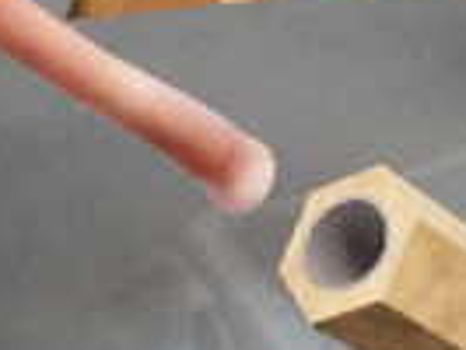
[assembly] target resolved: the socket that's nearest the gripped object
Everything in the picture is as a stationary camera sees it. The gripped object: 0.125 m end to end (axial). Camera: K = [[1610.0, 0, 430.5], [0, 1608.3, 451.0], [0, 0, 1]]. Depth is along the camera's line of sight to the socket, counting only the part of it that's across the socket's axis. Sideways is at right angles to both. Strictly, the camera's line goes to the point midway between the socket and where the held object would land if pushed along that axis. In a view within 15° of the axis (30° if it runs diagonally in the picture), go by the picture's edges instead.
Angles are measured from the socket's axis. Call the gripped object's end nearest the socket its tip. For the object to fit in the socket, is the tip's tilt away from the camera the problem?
No
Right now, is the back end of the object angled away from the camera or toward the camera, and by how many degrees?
Away from the camera, 7 degrees
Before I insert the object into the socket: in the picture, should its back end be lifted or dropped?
Dropped
